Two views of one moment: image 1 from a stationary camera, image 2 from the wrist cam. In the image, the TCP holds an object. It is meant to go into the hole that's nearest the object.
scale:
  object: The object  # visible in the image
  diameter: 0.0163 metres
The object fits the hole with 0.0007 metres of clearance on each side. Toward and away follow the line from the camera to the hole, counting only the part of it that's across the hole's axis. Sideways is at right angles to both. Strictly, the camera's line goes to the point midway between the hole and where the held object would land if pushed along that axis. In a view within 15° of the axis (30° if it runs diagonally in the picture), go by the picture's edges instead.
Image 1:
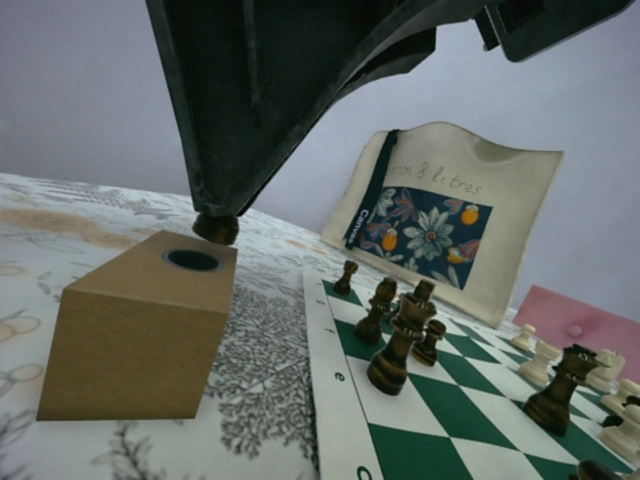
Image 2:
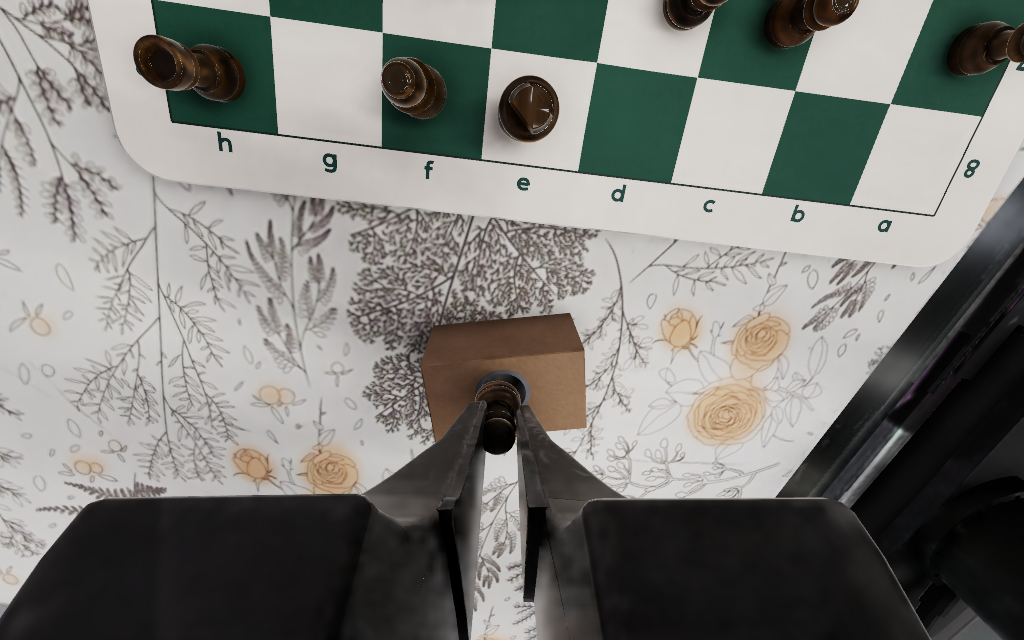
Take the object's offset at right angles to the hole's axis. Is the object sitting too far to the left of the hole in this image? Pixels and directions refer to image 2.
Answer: Yes

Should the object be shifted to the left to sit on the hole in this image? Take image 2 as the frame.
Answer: No

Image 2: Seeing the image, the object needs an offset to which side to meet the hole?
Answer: The right

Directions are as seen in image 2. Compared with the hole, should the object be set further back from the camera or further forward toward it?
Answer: Further back

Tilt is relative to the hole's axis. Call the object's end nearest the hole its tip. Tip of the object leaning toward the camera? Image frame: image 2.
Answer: No
